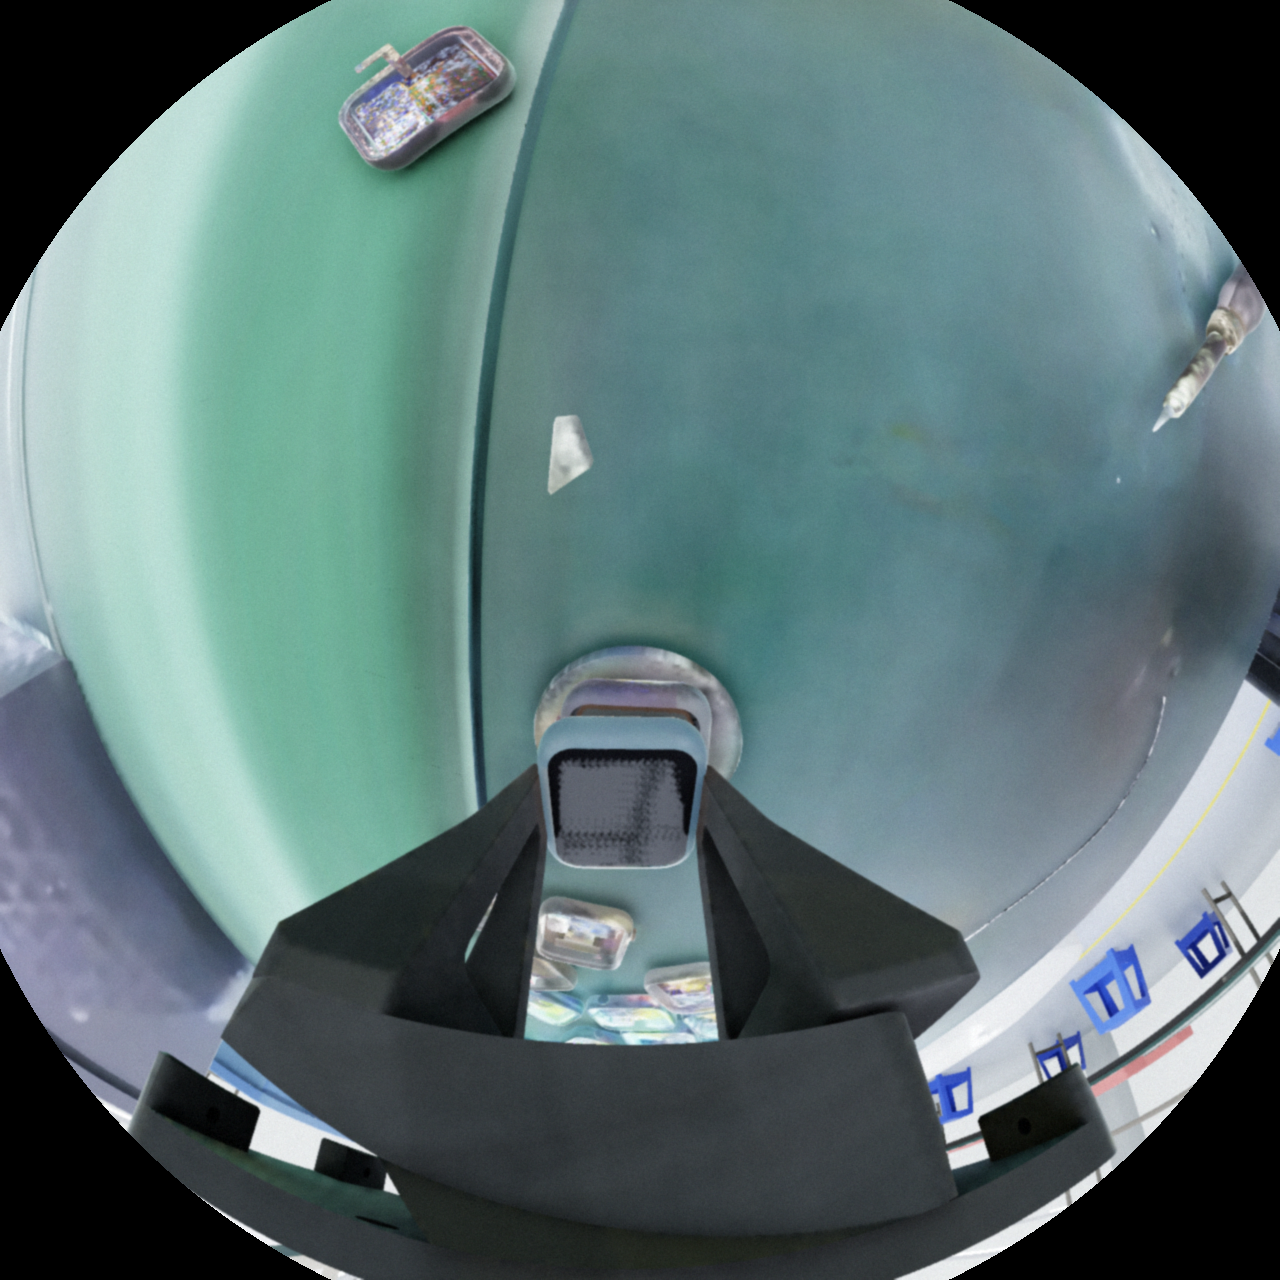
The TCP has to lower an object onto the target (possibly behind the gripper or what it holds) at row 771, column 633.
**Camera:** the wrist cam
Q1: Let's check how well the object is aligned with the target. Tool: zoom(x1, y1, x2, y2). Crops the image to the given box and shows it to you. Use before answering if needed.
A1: zoom(490, 640, 770, 920)
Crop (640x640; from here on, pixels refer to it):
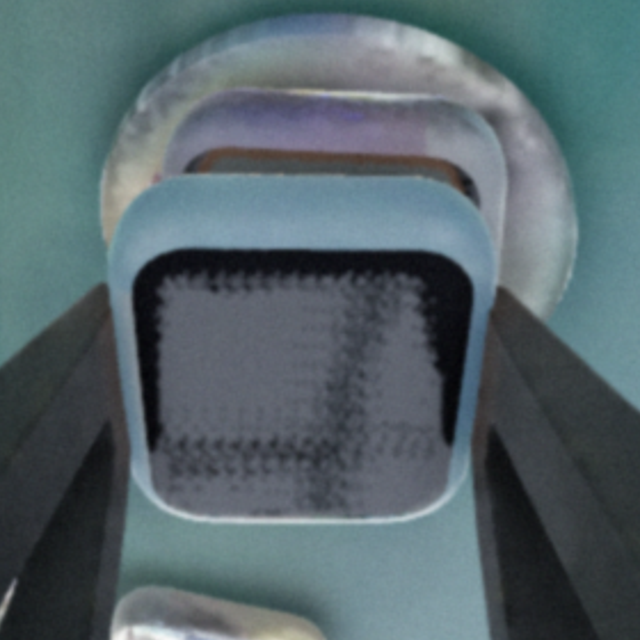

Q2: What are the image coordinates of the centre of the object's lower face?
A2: [300, 340]

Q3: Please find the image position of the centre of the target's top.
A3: [329, 300]

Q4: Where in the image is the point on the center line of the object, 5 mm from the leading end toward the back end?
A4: [300, 373]

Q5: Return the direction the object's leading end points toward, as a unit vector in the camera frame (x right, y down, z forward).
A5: [-0.04, -0.42, 0.91]

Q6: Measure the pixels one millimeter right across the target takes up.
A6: 9.1

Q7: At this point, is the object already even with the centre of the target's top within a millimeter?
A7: No

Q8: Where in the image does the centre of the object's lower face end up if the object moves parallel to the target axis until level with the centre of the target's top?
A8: [308, 297]

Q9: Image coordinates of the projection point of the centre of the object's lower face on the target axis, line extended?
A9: [321, 343]

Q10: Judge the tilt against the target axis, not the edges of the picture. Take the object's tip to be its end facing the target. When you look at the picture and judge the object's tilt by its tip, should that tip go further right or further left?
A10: The tip should go further right.

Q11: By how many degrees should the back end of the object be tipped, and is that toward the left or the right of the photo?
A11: 8°, toward the left.

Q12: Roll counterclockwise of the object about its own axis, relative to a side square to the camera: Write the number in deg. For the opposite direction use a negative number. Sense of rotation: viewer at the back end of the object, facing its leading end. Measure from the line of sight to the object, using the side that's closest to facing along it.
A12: -1

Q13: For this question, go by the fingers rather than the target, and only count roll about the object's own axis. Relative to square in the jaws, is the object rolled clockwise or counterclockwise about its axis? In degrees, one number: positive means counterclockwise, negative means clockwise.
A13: -1

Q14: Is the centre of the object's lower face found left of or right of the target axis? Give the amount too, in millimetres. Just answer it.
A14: Left, 2.3 mm

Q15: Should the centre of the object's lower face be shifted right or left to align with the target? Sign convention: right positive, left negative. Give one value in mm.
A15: 2.3

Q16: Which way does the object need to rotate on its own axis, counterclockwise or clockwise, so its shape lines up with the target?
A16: Counterclockwise

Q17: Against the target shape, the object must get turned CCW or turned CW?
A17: CCW

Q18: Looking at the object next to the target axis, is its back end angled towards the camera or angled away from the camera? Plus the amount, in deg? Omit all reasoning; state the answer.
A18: Towards, 1 degree
